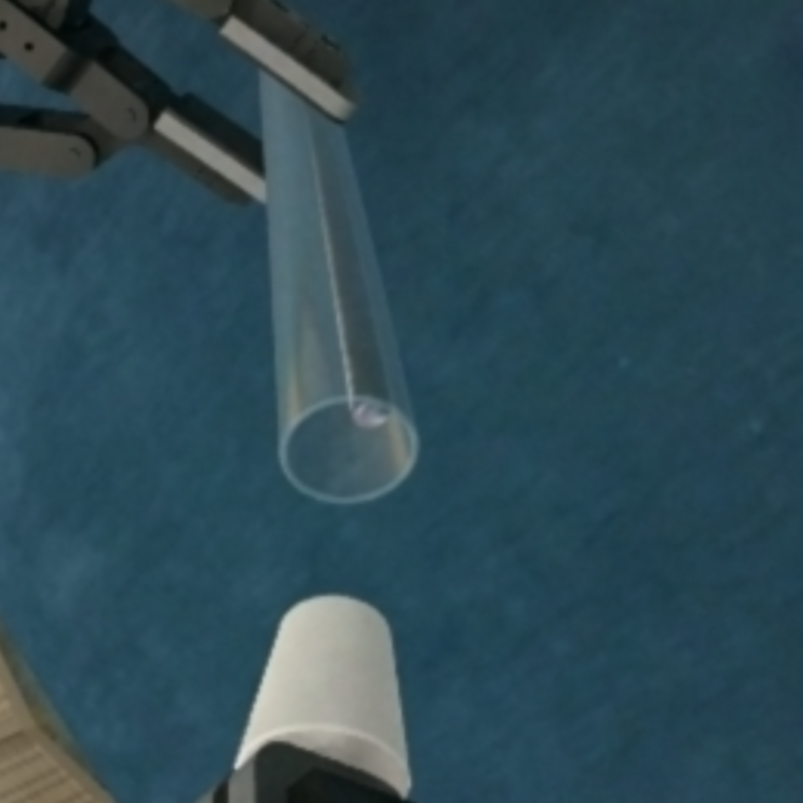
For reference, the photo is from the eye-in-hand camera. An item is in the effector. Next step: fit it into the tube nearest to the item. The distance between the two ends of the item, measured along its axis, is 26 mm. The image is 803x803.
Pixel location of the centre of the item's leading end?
[335, 633]

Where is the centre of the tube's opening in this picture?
[349, 453]

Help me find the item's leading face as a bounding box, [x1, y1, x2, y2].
[279, 591, 391, 672]

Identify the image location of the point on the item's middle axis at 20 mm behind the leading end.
[325, 747]

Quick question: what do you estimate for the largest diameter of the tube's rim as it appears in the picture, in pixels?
123 px

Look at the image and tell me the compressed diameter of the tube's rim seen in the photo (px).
95 px

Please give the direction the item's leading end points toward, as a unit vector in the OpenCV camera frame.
[0.15, -0.62, 0.77]

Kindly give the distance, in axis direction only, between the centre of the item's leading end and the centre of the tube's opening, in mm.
27.4 mm

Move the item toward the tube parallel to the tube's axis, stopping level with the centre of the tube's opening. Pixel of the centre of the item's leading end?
[324, 498]

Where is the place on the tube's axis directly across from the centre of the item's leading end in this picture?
[365, 587]

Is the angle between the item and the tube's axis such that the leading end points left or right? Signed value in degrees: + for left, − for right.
-6.3

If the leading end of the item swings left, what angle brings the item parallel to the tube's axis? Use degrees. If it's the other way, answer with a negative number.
6.3

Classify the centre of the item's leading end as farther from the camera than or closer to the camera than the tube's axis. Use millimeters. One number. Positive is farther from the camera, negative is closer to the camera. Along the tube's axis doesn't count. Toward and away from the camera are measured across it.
8.6

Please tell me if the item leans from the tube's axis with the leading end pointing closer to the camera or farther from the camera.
farther
